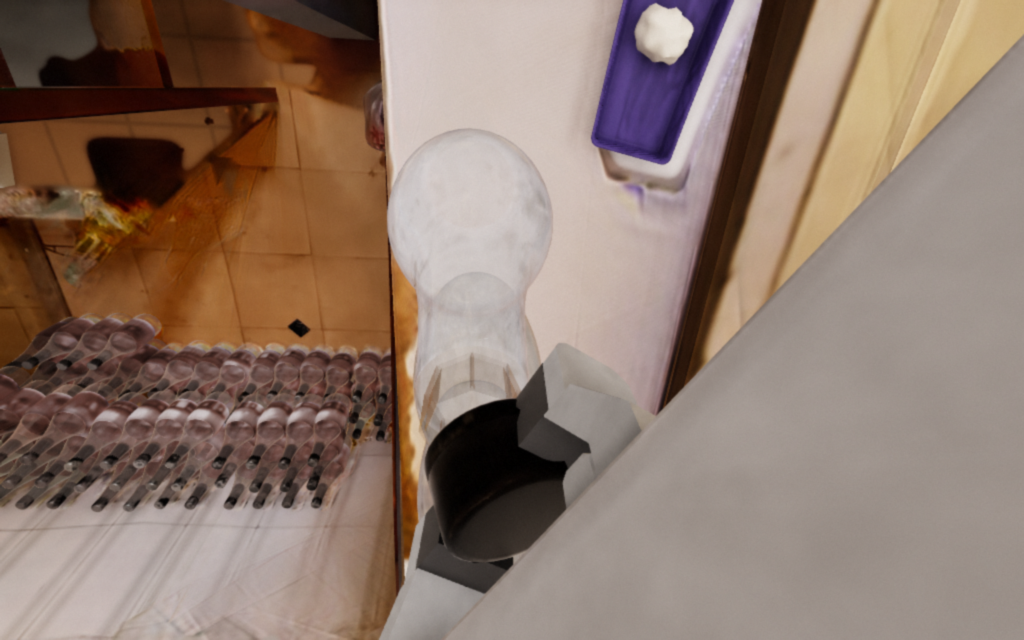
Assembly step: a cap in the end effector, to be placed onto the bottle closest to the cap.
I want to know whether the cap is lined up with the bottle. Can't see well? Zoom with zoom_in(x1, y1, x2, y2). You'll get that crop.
zoom_in(370, 310, 650, 590)
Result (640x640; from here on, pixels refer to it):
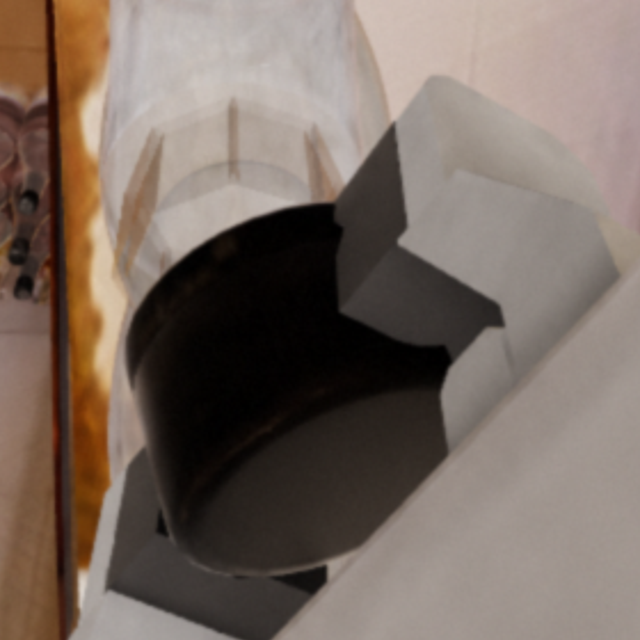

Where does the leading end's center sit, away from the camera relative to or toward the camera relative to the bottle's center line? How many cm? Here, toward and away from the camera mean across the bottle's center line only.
Toward, 0.05 cm

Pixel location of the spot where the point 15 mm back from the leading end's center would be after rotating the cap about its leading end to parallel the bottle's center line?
(288, 441)

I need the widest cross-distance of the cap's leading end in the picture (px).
321 px

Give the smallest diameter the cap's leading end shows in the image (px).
182 px

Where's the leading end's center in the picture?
(280, 312)

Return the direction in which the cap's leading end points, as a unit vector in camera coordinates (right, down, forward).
[-0.35, -0.59, 0.73]

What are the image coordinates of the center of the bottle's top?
(236, 272)

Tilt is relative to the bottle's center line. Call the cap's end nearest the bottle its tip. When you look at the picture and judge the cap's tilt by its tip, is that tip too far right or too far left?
The tip is too far left.

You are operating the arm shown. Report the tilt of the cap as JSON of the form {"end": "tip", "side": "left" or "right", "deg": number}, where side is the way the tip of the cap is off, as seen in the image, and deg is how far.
{"end": "tip", "side": "left", "deg": 16}

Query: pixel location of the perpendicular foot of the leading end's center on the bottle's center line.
(237, 318)

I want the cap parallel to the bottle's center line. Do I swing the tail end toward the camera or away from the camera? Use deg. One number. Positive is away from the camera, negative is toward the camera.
-12

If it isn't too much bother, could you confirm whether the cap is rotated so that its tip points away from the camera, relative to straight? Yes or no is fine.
No

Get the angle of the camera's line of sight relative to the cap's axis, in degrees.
56°

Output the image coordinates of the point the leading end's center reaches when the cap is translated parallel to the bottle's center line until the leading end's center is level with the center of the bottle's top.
(278, 267)

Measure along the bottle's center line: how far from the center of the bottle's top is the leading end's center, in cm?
0.65 cm

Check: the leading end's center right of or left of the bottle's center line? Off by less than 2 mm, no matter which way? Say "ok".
Right

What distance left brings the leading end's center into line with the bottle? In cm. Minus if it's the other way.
0.41
